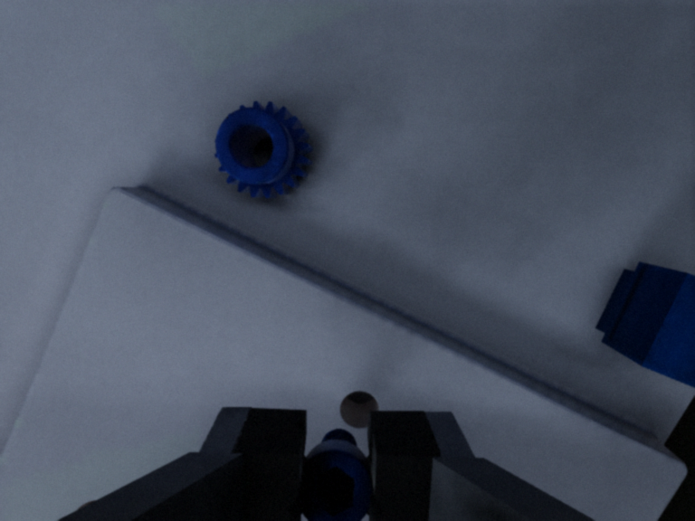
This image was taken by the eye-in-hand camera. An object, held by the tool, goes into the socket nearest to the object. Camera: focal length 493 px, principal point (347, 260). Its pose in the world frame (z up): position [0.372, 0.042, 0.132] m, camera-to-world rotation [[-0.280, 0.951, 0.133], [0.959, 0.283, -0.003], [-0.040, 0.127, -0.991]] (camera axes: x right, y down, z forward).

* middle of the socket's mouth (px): (359, 409)
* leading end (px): (339, 447)
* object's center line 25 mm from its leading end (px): (335, 484)
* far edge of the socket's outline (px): (358, 428)
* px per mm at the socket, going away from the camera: 4.0
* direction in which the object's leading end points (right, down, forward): [0.01, 0.13, 0.99]
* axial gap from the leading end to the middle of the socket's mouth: 11.1 mm
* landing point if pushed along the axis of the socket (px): (341, 423)
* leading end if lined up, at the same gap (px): (358, 431)
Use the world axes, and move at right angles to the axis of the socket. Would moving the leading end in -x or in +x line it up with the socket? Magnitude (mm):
-x, 4.6 mm
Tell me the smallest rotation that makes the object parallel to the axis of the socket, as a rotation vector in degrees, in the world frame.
[-2, 15, 0]
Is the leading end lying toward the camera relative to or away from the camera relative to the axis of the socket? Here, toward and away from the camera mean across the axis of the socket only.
away
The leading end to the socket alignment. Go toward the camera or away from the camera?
toward
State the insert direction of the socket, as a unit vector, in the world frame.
[0.00, 0.00, -1.00]
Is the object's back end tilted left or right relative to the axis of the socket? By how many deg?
right, 1 degree
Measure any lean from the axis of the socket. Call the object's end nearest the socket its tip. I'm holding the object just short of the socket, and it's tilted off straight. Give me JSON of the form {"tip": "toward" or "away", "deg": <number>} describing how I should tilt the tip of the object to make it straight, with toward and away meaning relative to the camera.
{"tip": "toward", "deg": 15}
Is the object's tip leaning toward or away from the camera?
It's leaning away from the camera.
